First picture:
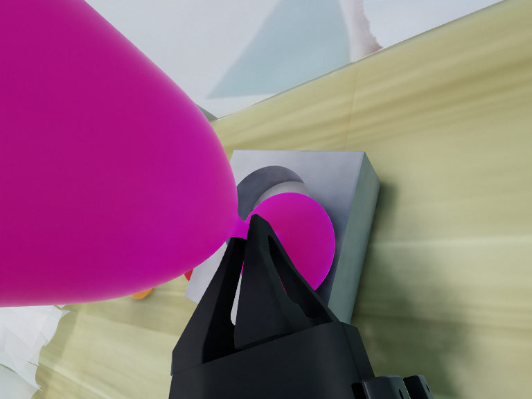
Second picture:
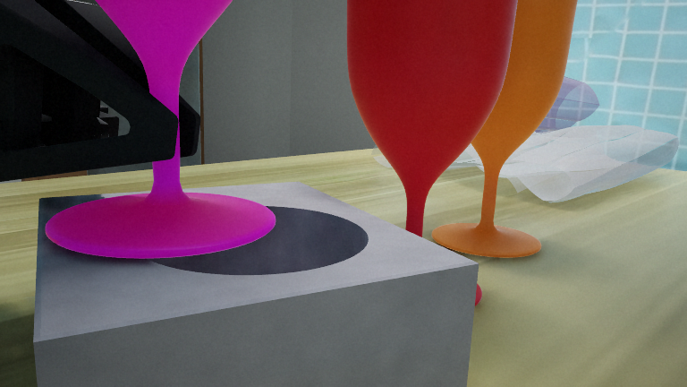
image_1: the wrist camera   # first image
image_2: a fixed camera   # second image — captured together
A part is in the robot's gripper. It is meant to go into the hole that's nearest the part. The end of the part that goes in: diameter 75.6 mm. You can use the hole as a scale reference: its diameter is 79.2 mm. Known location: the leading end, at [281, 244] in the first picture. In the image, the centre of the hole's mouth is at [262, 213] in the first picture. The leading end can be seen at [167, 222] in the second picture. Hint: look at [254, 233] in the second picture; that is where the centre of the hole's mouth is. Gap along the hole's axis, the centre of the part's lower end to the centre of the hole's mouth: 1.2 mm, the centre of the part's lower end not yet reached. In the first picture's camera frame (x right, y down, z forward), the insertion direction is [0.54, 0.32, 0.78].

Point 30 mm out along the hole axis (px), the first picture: [237, 201]
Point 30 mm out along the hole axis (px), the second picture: [254, 147]
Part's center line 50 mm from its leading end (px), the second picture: [163, 78]
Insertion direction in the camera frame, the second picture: [-0.04, 0.98, 0.21]
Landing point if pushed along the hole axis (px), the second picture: [168, 226]
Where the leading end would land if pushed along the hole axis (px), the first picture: [282, 244]
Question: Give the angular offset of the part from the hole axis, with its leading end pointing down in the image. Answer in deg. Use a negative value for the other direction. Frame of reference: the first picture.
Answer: 0
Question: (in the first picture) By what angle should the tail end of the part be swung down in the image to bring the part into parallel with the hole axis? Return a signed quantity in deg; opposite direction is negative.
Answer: 0
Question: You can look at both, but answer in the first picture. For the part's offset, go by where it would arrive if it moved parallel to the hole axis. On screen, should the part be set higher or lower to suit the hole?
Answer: higher
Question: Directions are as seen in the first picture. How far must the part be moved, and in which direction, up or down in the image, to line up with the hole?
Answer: 15 mm up
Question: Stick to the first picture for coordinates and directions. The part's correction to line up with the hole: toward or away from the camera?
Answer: Away
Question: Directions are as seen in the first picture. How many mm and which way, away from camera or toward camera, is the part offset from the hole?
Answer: 28 mm toward the camera.
